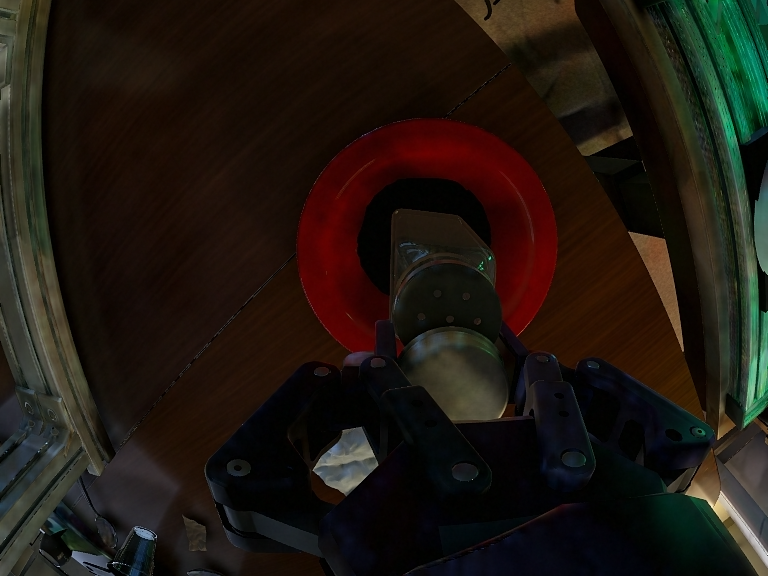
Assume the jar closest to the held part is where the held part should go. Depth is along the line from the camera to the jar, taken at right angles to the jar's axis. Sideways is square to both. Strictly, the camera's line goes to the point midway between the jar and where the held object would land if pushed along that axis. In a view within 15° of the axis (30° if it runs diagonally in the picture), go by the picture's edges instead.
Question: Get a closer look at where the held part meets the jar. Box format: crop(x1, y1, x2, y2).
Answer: crop(280, 220, 600, 540)
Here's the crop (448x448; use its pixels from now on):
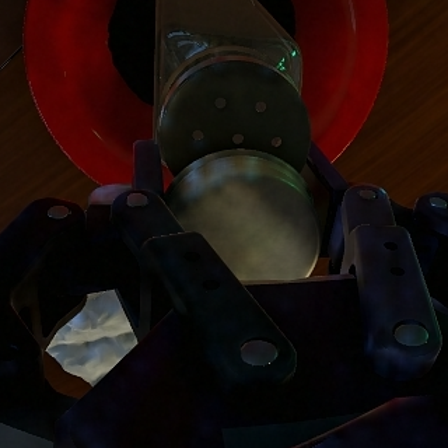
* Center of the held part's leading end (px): [238, 224]
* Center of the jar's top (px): [237, 140]
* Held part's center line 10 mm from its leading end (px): [244, 244]
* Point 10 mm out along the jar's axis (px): [244, 156]
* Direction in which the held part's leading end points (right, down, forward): [-0.02, -0.31, 0.95]
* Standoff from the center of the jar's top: 1.3 mm
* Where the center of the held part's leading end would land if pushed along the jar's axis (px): [237, 222]
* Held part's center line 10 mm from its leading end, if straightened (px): [243, 244]
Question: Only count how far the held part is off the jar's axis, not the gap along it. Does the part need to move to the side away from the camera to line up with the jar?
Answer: No
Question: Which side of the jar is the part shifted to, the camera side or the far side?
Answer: The far side, 24.5 mm.
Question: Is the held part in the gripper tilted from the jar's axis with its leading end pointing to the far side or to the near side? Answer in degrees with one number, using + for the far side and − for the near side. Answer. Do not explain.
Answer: 0
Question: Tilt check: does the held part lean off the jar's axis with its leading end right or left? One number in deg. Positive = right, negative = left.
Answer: -1
